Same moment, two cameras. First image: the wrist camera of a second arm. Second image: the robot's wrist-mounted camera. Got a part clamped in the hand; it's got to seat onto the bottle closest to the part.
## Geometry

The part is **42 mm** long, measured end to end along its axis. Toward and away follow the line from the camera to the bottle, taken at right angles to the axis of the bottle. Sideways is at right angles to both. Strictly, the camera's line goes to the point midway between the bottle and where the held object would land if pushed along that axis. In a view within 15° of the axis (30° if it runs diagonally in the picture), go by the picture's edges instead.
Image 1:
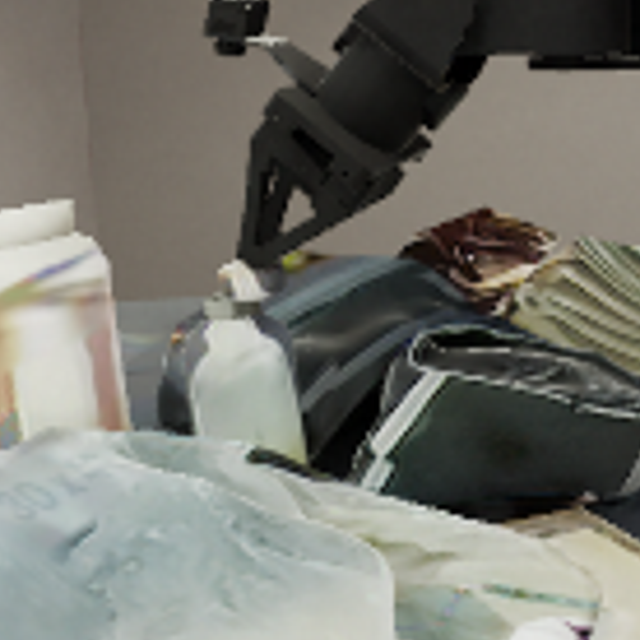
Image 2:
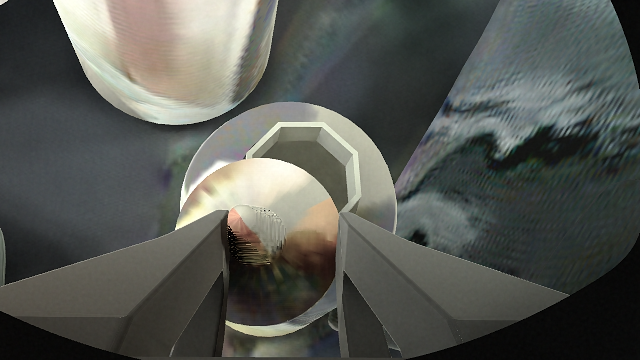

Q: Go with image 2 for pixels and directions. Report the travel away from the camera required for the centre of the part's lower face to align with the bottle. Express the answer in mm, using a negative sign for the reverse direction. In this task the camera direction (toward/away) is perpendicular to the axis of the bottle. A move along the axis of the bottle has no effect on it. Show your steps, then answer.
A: Image 2: leading end at (264, 246), bottle at (304, 174)
Image 1: leading end at (254, 289), bottle at (231, 296)
Let g be the gap along the axis, d the offset away from image 2's camera, and s the offset to the right in image 2
s ≈ -2.2 mm
In image 2 it looks -19.7 mm out along the axis: 0.33 g + 0.94 d + 0.02 s = -19.7
In image 1 it looks 1.9 mm out along the axis: 0.99 g + 0.12 d + 0.1 s = 1.9
Solving: g = 4.9 mm, d = -22.6 mm
So: +22.6
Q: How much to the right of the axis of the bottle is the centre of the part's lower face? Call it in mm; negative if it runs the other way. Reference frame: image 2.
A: -2.2
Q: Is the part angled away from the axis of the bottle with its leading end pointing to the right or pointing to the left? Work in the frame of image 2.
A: right
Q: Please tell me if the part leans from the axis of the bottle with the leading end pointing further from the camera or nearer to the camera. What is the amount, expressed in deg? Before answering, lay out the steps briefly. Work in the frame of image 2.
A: Leading end at (264, 246)
30 mm back along its center line: (248, 227)
If it were straight, that would be at (275, 216)
The difference has a component of 19.1 px nearer to the camera
At about 5.04 px/mm, that's 19.1 / 5.04 = 3.8 mm
Its top leans asin(3.8 / 30) = 7° that way, so its leading end points further from the camera
So: 7° further
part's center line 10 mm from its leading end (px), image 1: (252, 273)
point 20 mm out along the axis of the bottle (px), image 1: (228, 262)
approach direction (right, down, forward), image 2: [-0.16, 0.29, 0.94]
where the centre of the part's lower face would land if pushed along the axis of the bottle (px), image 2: (262, 250)
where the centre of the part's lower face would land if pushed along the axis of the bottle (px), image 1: (254, 298)
